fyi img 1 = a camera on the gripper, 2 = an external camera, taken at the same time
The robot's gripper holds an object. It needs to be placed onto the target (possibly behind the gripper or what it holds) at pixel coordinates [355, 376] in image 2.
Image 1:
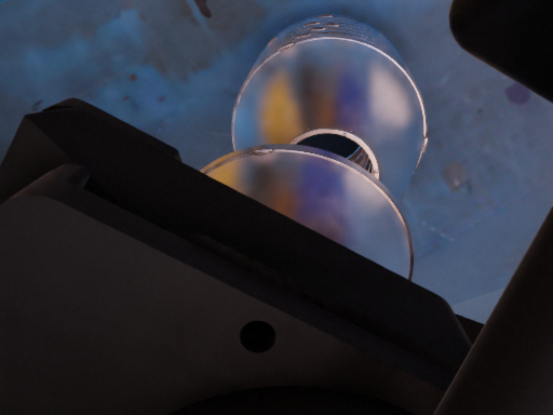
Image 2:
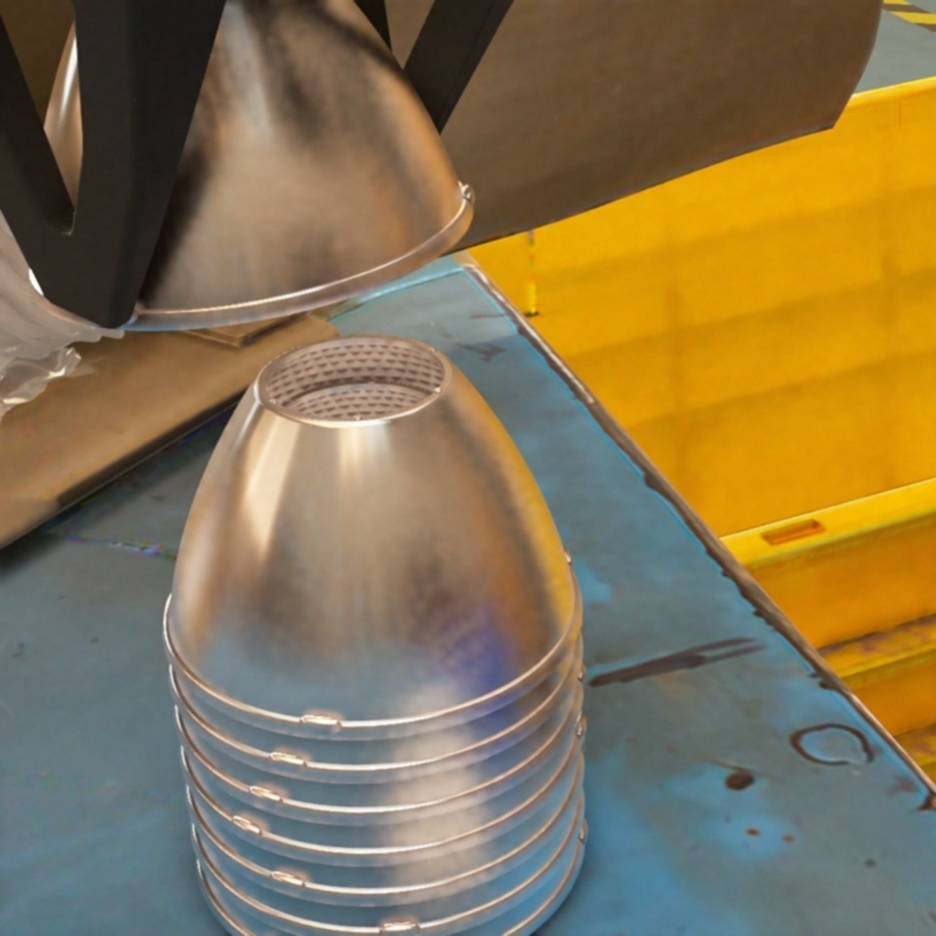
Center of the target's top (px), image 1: (326, 178)
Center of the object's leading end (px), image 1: (287, 256)
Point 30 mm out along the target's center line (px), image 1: (325, 222)
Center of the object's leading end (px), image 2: (252, 243)
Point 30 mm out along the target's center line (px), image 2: (341, 197)
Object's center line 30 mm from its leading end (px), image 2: (215, 58)
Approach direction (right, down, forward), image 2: [0.04, 0.87, 0.49]
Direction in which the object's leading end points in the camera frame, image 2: [0.14, 0.89, 0.44]
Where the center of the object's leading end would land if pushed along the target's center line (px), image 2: (263, 346)
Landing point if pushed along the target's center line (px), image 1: (291, 228)
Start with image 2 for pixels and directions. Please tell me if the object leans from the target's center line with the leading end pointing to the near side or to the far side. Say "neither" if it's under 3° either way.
Near side
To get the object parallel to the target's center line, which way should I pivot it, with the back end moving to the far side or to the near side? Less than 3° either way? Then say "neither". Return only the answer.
Near side
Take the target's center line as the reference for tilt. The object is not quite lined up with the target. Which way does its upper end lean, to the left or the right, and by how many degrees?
To the left, 5°
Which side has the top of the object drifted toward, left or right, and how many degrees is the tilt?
Left, 5°
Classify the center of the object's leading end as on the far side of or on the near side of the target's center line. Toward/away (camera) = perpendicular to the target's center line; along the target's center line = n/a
Far side
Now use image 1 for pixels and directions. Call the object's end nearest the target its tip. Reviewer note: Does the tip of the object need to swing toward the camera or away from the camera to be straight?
The tip needs to swing 6° away from the camera.
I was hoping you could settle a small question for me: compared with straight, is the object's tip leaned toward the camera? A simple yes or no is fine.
Yes
